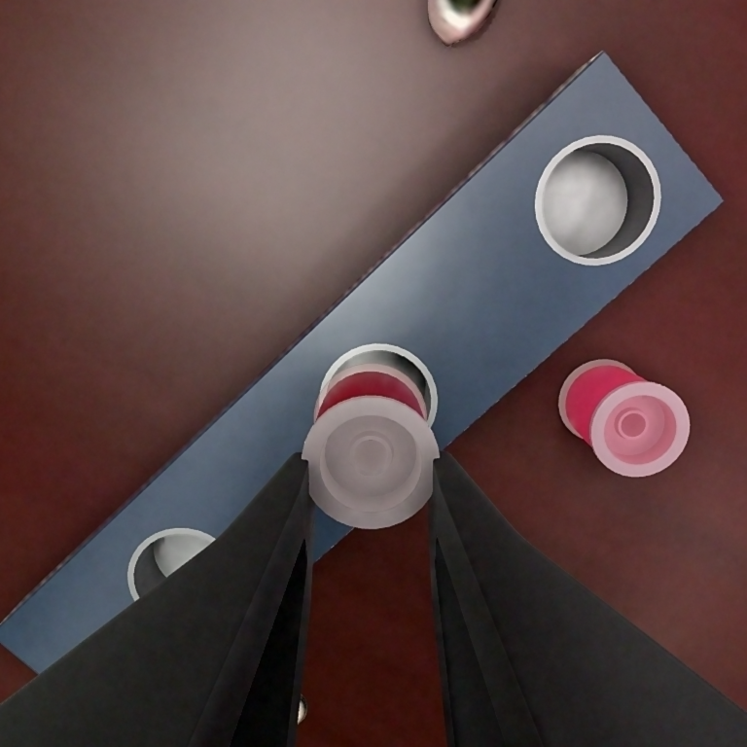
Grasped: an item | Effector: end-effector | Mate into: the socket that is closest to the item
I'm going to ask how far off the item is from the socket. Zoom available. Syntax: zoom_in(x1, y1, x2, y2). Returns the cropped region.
zoom_in(250, 220, 530, 500)
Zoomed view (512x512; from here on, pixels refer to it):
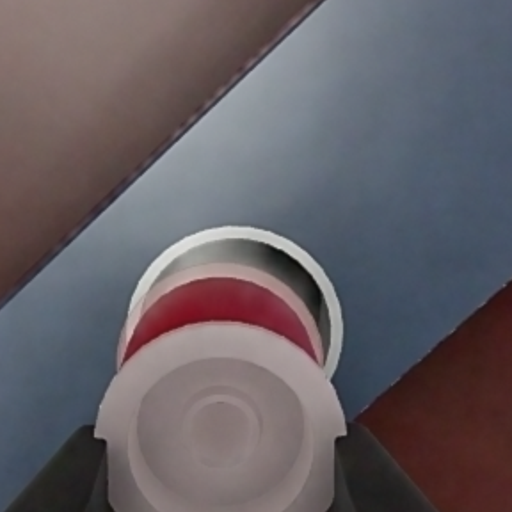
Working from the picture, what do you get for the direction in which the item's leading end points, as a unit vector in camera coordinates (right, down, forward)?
[-0.01, -0.22, 0.98]
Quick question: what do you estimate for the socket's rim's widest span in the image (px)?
194 px
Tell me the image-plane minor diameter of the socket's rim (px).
186 px
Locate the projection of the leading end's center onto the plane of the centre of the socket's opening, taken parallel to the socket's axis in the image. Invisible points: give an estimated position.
[219, 307]
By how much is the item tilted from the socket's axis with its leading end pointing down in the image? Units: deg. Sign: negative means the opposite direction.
0
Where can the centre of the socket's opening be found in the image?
[234, 333]
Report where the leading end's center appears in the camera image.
[220, 360]
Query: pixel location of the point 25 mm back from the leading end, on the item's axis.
[220, 437]
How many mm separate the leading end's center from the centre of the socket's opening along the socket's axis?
Hard to tell when looking along the axis: probably 13 to 30 mm. A side view would settle it.
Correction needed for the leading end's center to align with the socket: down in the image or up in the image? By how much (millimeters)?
Down, 3.5 mm
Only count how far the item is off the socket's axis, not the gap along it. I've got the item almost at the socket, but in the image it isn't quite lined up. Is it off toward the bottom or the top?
top
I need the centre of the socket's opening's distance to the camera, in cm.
16.1 cm
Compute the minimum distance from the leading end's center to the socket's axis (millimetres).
4.0 mm
